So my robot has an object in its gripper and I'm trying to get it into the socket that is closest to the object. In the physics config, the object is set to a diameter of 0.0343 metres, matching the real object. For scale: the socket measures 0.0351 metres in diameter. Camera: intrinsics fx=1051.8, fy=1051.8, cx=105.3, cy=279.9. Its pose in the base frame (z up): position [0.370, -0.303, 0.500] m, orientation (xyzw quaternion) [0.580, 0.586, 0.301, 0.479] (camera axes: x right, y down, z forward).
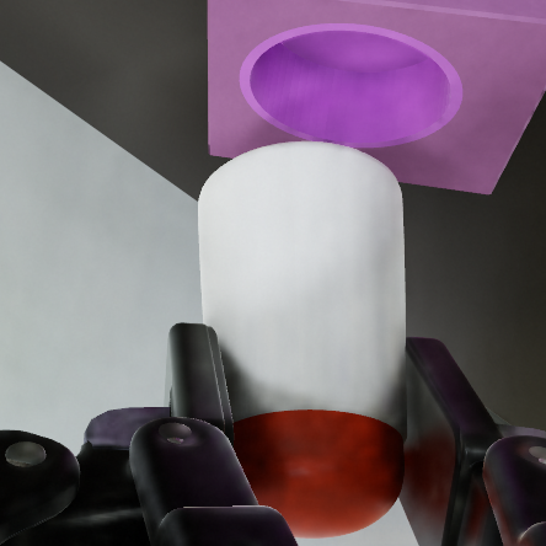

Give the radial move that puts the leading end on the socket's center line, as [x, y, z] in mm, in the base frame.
[-0.6, 5.7, 0.0]
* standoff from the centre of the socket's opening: 22 mm
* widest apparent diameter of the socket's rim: 201 px
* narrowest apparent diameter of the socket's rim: 111 px
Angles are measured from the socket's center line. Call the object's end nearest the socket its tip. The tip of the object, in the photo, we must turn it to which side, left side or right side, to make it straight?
right
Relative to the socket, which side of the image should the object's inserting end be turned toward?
Right
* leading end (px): (298, 195)
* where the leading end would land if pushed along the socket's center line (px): (315, 89)
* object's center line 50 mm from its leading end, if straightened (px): (251, 477)
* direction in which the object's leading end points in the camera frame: [0.06, -0.87, 0.48]
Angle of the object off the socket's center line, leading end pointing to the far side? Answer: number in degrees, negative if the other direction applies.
6.3
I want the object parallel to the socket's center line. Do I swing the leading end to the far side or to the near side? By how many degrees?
near side, 6.3°
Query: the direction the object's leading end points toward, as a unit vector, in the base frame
[0.10, -0.17, -0.98]
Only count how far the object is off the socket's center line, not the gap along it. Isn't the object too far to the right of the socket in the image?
No
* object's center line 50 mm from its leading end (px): (308, 473)
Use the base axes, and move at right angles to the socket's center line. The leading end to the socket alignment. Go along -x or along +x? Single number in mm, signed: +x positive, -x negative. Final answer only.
-1
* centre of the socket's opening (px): (347, 91)
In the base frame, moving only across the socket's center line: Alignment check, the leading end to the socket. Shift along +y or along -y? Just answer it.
+y
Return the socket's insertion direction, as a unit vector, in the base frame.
[0.00, 0.00, -1.00]
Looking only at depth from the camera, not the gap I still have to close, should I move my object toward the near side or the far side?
Toward the near side.
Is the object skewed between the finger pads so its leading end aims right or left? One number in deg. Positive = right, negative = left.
0.3
